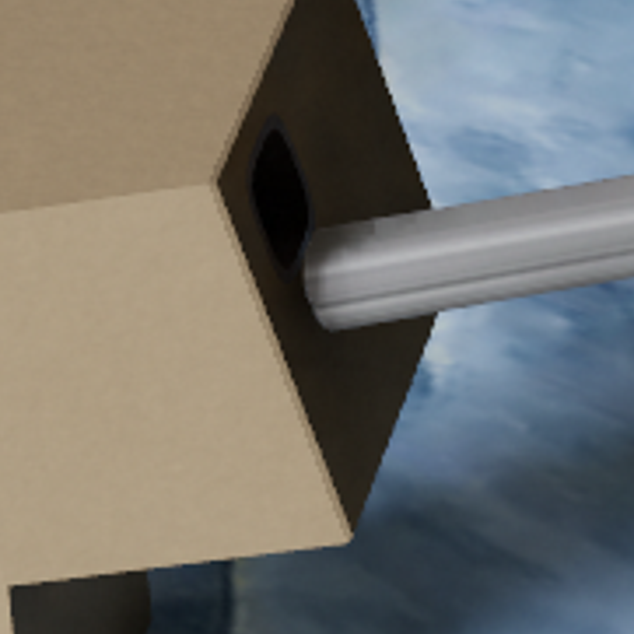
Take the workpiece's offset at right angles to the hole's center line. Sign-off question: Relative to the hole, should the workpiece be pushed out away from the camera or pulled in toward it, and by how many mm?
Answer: In toward the camera, 1.5 mm
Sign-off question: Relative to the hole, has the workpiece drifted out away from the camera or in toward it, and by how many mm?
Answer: Out away from the camera, 1.5 mm
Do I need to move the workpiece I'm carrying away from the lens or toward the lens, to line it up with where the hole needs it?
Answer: I need to move it toward the lens.
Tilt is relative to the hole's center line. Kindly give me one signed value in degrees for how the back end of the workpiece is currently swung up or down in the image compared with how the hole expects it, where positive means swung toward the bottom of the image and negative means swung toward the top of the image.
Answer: -1.9°
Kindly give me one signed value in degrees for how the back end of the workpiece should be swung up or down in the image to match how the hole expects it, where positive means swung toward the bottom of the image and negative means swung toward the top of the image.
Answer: +1.9°
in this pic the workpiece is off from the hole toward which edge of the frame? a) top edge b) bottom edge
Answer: b
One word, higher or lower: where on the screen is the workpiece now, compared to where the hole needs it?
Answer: lower
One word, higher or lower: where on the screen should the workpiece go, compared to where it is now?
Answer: higher
